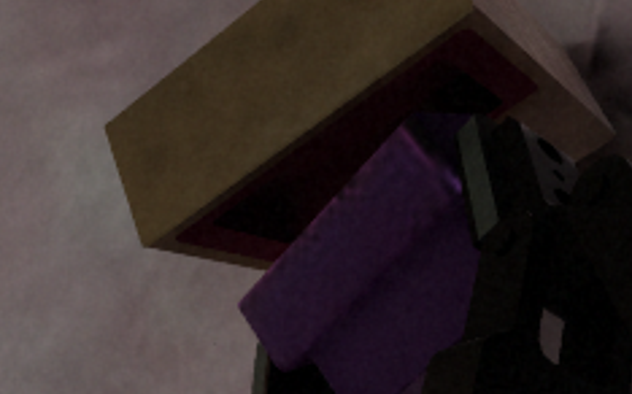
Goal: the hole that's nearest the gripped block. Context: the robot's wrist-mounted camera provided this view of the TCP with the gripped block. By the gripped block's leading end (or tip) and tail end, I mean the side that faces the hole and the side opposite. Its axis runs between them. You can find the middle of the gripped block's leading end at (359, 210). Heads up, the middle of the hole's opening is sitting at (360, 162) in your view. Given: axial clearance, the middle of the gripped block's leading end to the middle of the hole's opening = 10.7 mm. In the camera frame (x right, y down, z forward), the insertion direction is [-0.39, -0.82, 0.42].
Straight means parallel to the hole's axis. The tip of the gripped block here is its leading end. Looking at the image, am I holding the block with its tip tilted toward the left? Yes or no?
Yes
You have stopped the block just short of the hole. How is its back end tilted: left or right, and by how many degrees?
Right, 11°
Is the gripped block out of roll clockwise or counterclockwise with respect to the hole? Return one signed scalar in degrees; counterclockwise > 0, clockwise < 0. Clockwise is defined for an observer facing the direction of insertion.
11
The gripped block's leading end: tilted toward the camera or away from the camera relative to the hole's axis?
Toward
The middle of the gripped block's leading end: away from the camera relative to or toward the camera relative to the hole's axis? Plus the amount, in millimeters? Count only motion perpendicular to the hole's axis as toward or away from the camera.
1 mm away
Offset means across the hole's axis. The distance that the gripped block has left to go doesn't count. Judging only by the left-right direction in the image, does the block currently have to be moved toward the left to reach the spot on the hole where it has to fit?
No
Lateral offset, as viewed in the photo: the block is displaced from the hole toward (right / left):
Left
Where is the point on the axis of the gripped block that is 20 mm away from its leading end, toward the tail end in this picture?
(411, 282)
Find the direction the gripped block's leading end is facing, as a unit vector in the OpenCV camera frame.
[-0.57, -0.75, 0.34]
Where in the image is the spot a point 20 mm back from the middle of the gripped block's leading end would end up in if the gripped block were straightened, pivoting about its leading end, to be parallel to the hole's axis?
(394, 289)
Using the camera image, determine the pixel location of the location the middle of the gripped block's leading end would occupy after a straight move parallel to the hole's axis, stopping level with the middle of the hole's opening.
(342, 171)
